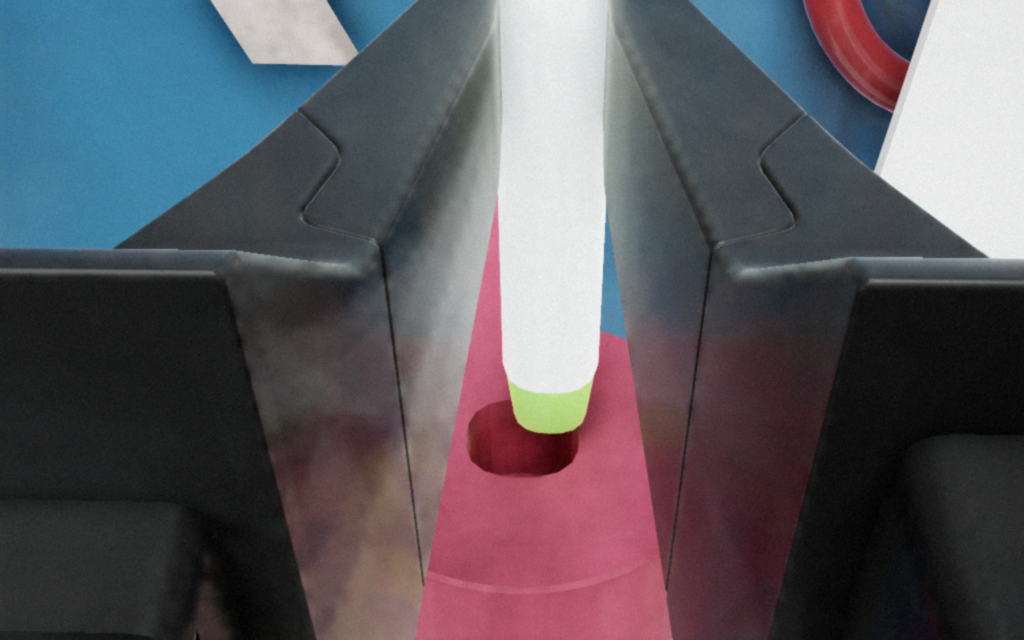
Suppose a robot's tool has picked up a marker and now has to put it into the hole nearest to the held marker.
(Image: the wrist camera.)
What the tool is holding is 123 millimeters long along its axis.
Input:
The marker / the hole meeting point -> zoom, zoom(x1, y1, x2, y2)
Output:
zoom(400, 30, 920, 550)
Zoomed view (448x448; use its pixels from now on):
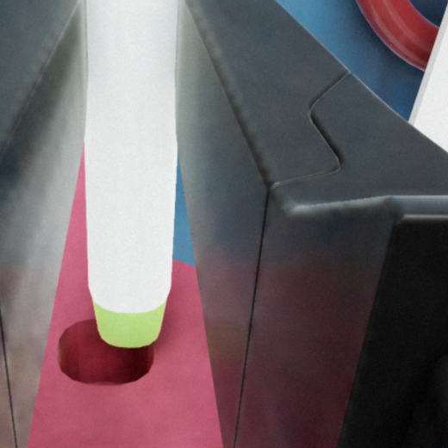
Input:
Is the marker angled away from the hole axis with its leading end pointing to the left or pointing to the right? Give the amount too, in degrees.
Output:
0°
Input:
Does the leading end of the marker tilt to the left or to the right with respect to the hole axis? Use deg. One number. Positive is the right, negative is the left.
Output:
0
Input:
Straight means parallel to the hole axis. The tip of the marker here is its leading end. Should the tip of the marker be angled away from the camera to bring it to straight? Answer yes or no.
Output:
no
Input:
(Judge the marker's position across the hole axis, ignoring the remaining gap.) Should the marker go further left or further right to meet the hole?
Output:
left
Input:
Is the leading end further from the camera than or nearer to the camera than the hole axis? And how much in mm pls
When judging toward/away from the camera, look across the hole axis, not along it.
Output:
Further, 1.8 mm
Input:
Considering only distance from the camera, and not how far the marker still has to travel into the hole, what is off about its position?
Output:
It is too far from the camera
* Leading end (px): [129, 327]
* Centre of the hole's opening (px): [105, 350]
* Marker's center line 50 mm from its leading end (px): [131, 45]
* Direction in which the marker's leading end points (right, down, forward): [0.02, 0.69, 0.72]
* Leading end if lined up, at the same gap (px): [105, 335]
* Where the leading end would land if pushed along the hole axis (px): [129, 342]
